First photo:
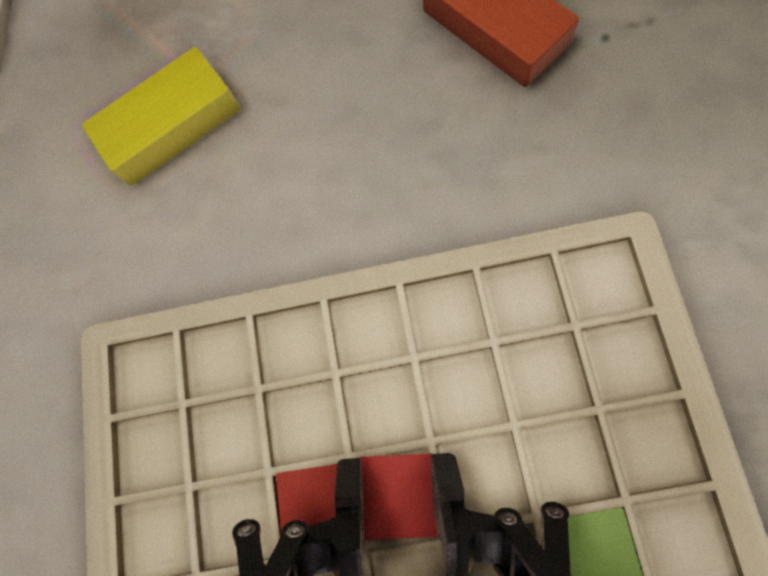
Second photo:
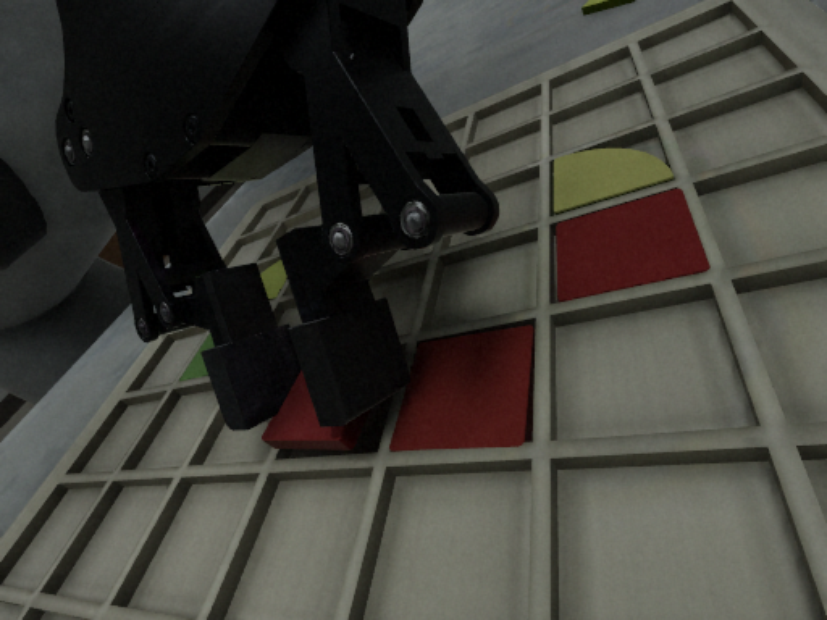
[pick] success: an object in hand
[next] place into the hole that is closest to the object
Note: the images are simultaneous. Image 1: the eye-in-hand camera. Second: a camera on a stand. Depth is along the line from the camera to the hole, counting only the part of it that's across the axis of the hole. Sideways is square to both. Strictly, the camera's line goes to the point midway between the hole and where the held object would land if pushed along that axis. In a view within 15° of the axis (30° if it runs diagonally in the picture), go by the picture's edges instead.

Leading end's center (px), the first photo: [397, 494]
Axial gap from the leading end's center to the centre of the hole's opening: 2.4 mm
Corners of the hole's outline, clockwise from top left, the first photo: [352, 460], [428, 446], [444, 528], [366, 543]
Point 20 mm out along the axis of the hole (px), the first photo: [392, 503]
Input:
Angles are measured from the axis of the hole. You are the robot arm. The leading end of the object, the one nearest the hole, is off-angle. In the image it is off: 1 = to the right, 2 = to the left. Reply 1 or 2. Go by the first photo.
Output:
2
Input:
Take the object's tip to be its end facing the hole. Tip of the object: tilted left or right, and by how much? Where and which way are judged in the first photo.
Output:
Left by 6.9°
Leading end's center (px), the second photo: [336, 394]
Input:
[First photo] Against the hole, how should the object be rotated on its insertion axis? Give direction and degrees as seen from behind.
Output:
Anticlockwise 8.3°
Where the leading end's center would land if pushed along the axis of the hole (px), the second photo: [342, 400]
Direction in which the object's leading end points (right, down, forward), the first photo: [-0.01, 0.26, 0.97]
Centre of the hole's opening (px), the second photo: [342, 399]
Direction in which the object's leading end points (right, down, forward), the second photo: [0.57, 0.65, 0.51]
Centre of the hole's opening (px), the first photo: [397, 493]
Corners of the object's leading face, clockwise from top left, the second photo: [323, 353], [400, 339], [353, 450], [272, 448]
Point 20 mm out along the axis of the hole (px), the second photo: [284, 342]
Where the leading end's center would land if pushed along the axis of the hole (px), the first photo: [397, 493]
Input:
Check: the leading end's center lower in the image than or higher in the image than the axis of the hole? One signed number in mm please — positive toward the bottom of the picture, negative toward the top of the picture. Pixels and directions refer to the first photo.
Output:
-0.1
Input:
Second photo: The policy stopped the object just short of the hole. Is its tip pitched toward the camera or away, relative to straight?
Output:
Its tip is pitched toward the camera.
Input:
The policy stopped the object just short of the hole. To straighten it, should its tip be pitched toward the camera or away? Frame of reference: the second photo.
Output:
Its tip should be pitched away from the camera.
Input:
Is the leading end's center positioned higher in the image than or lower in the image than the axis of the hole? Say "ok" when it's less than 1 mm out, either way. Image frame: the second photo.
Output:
ok
